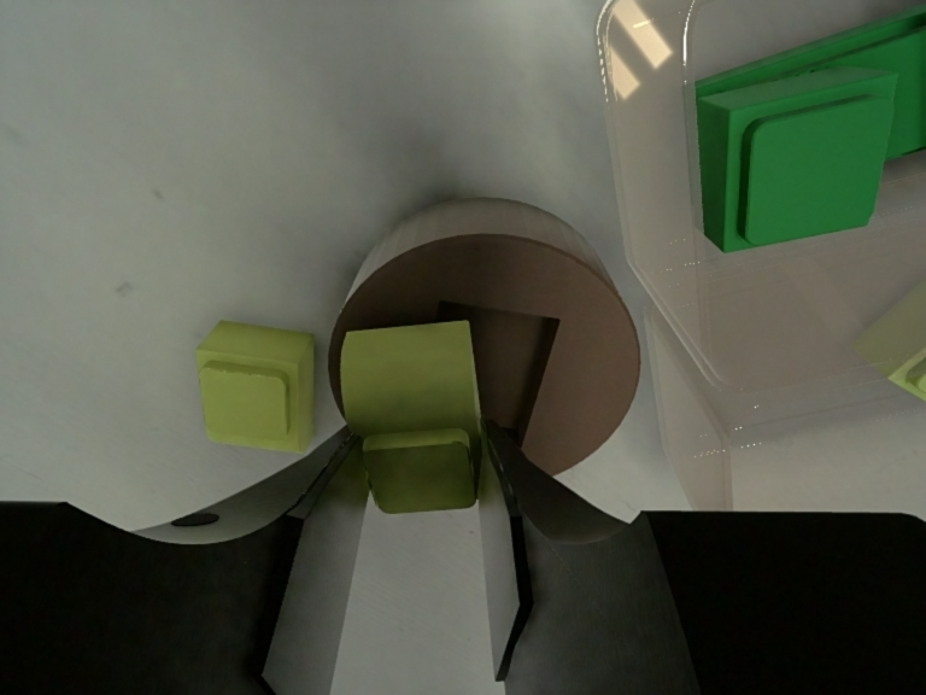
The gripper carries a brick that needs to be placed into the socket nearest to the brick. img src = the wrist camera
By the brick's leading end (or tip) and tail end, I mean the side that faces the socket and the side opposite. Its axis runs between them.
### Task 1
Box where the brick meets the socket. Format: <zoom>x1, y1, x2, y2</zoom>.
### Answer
<zoom>230, 220, 600, 590</zoom>
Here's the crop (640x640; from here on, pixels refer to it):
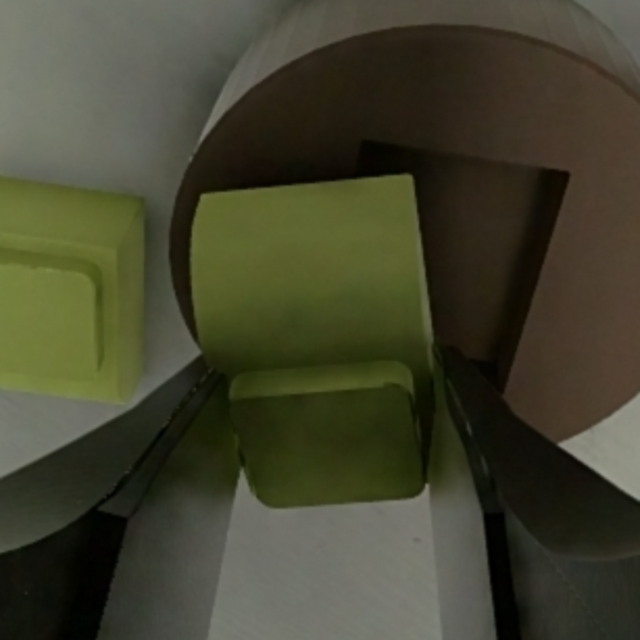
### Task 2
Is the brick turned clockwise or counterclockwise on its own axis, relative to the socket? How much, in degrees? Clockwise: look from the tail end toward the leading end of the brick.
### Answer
counterclockwise, 16°
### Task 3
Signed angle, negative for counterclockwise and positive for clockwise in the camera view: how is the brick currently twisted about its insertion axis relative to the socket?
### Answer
-16°
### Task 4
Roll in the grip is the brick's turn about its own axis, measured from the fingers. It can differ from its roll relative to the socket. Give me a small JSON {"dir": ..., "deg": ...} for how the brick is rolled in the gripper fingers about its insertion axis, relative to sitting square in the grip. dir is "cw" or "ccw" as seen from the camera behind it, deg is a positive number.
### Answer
{"dir": "ccw", "deg": 8}
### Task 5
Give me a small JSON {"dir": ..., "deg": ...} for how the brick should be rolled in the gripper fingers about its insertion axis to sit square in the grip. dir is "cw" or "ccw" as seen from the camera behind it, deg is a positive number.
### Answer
{"dir": "cw", "deg": 8}
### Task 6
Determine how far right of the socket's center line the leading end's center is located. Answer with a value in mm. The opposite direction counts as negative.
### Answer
-17.3
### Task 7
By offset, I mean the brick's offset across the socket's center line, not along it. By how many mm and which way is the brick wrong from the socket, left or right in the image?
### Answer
17.3 mm left
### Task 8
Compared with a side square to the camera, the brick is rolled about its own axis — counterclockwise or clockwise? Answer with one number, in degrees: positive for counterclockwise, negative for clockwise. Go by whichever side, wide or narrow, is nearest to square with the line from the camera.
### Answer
+13
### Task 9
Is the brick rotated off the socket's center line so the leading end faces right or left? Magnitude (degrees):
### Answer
left, 1°
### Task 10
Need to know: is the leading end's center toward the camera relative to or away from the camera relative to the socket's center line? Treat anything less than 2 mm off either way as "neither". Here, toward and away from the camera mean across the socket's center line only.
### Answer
away
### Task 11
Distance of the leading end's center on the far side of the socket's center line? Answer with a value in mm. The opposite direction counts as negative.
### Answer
+2.5
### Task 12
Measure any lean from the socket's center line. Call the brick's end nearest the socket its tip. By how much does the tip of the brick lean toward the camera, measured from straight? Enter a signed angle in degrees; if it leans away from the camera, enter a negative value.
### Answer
4°
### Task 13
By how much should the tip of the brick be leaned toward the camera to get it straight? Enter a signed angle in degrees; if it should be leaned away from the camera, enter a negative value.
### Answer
-4°
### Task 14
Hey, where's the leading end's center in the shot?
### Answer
[331, 303]
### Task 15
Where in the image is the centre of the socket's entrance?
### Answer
[437, 283]
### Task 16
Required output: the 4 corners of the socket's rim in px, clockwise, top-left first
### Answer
[360, 139], [571, 171], [500, 402], [322, 378]
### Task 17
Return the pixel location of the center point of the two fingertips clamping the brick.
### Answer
[336, 331]
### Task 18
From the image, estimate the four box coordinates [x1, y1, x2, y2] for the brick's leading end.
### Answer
[200, 172, 440, 408]
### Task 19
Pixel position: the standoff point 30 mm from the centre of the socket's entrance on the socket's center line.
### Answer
[440, 412]
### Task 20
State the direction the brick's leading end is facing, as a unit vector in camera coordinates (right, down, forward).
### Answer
[0.00, -0.60, 0.80]
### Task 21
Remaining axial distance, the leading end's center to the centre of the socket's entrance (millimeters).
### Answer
3.7 mm
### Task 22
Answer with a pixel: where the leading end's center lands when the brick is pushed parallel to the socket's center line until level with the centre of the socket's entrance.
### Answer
[333, 289]
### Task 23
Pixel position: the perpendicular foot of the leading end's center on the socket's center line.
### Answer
[437, 296]
